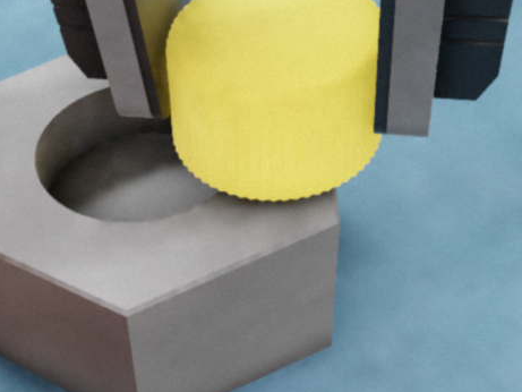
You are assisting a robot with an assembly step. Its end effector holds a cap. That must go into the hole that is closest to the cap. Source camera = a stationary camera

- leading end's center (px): x=274, y=129
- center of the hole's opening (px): x=136, y=147
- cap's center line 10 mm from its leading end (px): x=274, y=78
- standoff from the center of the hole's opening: 1.0 mm
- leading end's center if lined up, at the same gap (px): x=135, y=142
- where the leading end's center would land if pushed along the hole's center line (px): x=274, y=134

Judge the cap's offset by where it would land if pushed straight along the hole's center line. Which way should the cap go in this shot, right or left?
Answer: It should go left.

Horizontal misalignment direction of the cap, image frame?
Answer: right

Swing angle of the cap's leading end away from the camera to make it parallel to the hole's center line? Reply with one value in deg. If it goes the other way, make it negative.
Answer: -1

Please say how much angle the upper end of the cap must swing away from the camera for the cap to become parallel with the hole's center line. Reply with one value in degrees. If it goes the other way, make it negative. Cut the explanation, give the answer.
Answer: 1
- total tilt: 1°
